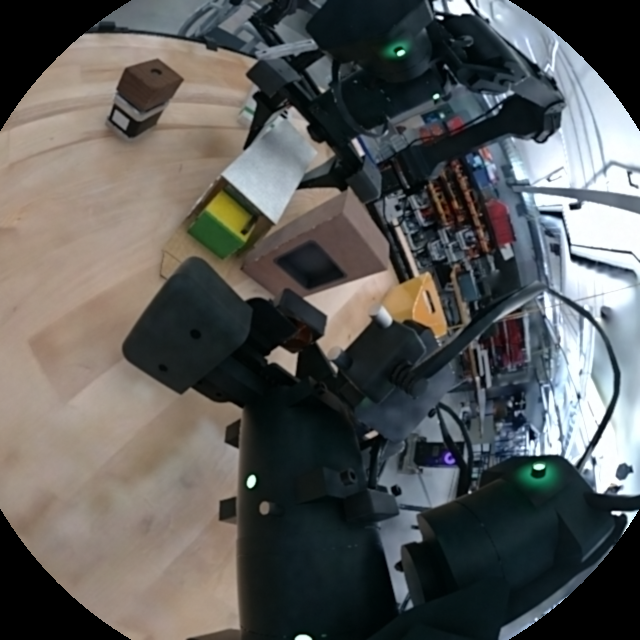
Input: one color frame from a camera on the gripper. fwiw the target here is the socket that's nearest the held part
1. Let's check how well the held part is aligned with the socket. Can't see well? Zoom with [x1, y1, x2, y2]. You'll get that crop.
[240, 210, 390, 360]
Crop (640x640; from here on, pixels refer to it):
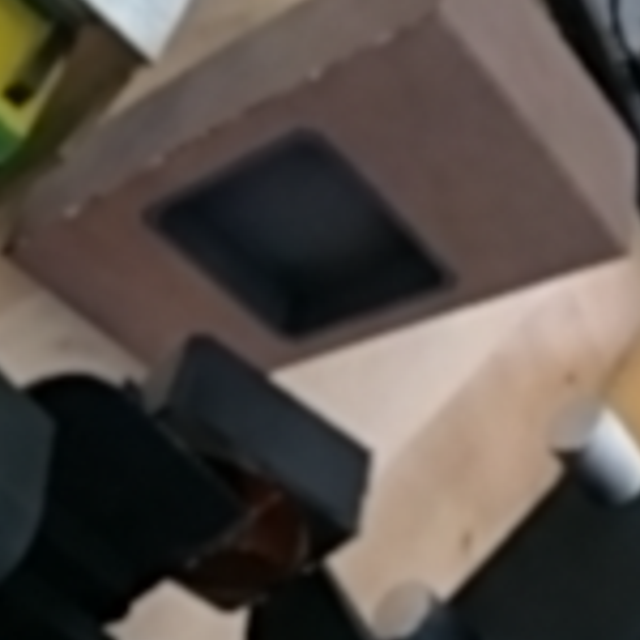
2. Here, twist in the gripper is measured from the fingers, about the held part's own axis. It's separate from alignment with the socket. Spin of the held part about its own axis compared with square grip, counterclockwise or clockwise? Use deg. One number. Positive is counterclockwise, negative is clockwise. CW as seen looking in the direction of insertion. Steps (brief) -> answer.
Across its leading end, its midline runs from (136, 382) to (313, 501)
Square in the fingers, that would run from (148, 373) to (300, 508)
So it's rolled about 10° counterclockwise
Answer: 10
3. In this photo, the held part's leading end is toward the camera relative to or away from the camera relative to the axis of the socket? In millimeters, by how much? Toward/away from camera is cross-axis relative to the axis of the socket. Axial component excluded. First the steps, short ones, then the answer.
Leading end at (227, 444), socket at (297, 248)
Gap along the axis ≈ 38.1 mm
Pushed straight in, it lands at (274, 290)
Its miss has a component of 46.7 px away from the camera
Scale that way ≈ 3.14 px/mm
Offset = 46.7 / 3.14 = 14.9 mm
Answer: 14.9 mm away
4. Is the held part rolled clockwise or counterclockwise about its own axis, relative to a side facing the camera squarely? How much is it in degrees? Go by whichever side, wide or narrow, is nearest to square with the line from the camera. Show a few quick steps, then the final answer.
Across its leading end, its midline runs from (136, 382) to (313, 501)
Square to the camera, that would run from (121, 410) to (333, 477)
So it's rolled about 24° clockwise
Answer: 24° clockwise
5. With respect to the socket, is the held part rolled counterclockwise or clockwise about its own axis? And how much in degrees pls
13° counterclockwise
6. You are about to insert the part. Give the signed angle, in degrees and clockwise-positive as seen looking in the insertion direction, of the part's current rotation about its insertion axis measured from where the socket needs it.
-13°
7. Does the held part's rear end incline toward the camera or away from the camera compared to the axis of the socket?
Toward
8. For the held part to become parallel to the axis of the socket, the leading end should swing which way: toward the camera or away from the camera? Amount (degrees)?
12° toward
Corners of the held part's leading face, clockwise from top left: (81, 436), (200, 321), (384, 453), (250, 544)
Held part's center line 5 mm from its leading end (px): (221, 463)
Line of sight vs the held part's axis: 48°
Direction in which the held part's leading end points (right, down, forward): [0.16, -0.73, 0.67]
